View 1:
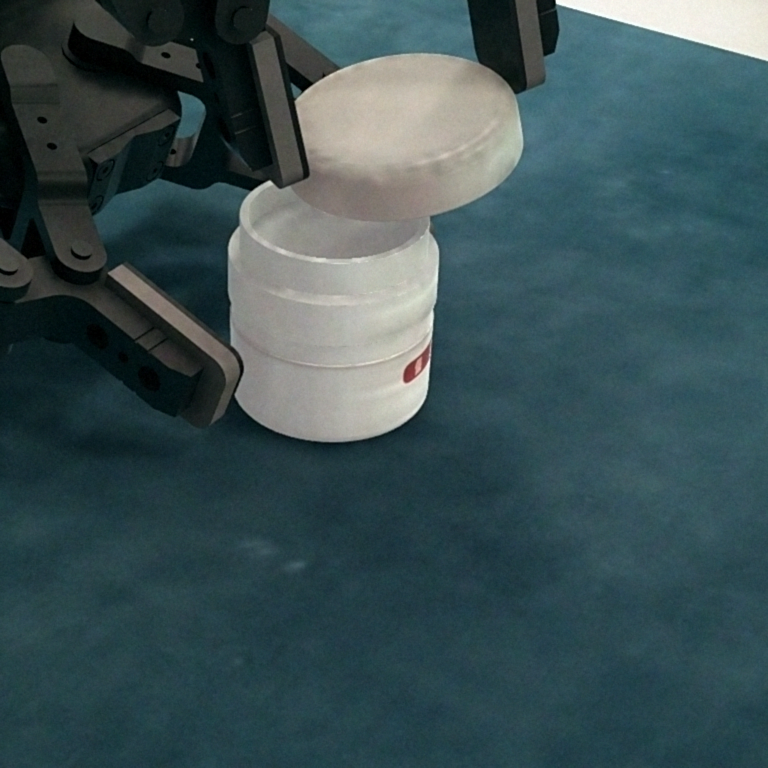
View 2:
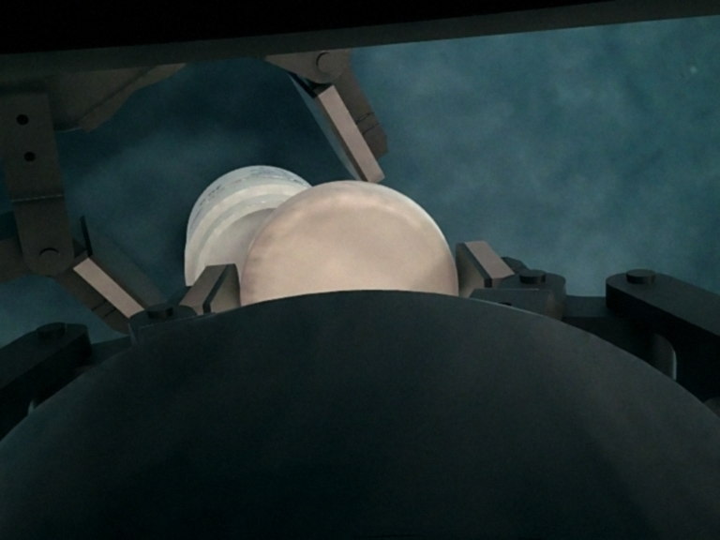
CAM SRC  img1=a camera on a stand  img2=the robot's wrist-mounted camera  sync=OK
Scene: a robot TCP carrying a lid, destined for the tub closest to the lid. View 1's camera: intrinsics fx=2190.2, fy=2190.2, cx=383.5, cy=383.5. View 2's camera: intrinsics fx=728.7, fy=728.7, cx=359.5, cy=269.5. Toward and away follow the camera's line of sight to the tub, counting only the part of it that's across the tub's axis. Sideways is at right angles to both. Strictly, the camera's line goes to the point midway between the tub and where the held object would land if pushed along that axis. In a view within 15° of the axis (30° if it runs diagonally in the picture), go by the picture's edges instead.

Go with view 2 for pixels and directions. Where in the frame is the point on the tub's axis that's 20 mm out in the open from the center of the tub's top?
(287, 304)
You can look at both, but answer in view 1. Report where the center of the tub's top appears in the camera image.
(334, 214)
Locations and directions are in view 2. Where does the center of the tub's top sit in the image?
(277, 279)
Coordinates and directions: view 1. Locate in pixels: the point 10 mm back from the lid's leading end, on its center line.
(398, 118)
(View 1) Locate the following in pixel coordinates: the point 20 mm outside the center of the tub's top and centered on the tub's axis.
(337, 137)
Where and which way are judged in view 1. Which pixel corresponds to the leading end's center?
(404, 155)
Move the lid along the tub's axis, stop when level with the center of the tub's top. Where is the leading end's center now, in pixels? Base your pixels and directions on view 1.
(401, 200)
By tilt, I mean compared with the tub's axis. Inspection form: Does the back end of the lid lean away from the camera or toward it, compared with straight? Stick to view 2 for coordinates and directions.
The back end leans 5° toward the camera.
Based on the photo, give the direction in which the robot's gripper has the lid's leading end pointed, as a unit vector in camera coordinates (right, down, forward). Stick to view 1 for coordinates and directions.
[0.13, 0.78, 0.61]
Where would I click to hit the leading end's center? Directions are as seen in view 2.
(349, 284)
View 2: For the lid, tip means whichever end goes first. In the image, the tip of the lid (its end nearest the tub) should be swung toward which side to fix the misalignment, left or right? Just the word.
left
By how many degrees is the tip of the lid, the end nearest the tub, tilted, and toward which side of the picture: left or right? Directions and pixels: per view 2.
10° to the right
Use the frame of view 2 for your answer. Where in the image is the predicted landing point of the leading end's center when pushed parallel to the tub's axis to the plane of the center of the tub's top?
(339, 271)
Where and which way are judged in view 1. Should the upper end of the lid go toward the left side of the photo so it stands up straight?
No
